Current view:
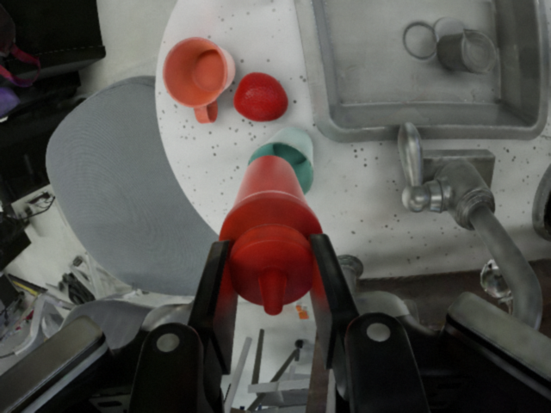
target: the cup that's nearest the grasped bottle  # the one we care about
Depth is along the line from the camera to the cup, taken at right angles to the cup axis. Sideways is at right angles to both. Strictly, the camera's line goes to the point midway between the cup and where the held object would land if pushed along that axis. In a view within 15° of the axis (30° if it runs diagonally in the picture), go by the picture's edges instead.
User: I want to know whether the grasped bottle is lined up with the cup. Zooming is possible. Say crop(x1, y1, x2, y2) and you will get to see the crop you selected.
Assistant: crop(80, 50, 400, 370)
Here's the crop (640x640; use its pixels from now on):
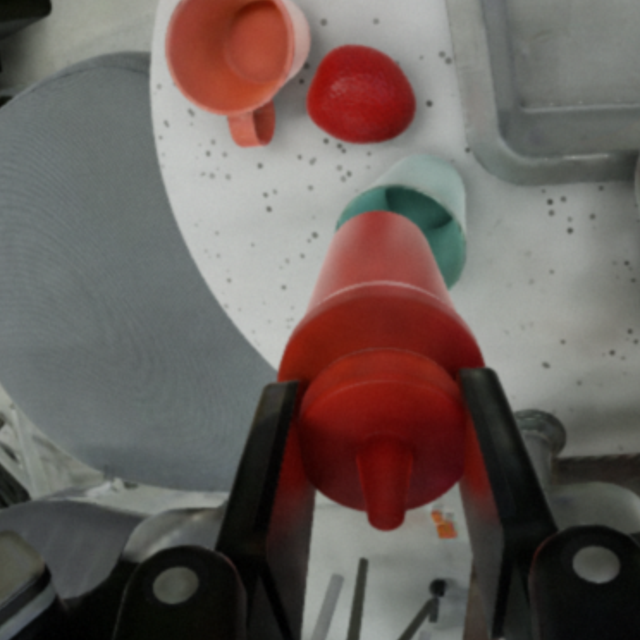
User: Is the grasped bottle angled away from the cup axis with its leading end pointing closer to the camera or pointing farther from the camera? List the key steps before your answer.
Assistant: Leading end at (379, 259)
50 mm back along its center line: (380, 334)
If it were straight, that would be at (332, 354)
The difference has a component of 34.1 px closer to the camera
At about 3.66 px/mm, that's 34.1 / 3.66 = 9.3 mm
Its back end leans asin(9.3 / 50) = 11° that way, so its leading end points farther from the camera
Answer: farther
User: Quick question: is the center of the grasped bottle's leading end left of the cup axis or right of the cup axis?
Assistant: left
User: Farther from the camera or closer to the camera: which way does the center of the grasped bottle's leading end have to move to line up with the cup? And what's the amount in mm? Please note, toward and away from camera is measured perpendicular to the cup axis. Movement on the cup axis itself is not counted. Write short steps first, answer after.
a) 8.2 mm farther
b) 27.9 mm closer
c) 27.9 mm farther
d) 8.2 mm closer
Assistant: Leading end at (379, 259), cup at (398, 249)
Gap along the axis ≈ 29.0 mm
Pushed straight in, it lands at (396, 225)
Its miss has a component of 21.1 px closer to the camera
Scale that way ≈ 2.58 px/mm
Offset = 21.1 / 2.58 = 8.2 mm
Answer: a
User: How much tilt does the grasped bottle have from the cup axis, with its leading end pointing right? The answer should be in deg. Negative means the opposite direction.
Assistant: -9
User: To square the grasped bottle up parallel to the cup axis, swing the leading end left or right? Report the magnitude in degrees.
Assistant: right, 9°
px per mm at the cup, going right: 2.8
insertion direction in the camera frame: [0.19, -0.50, 0.84]
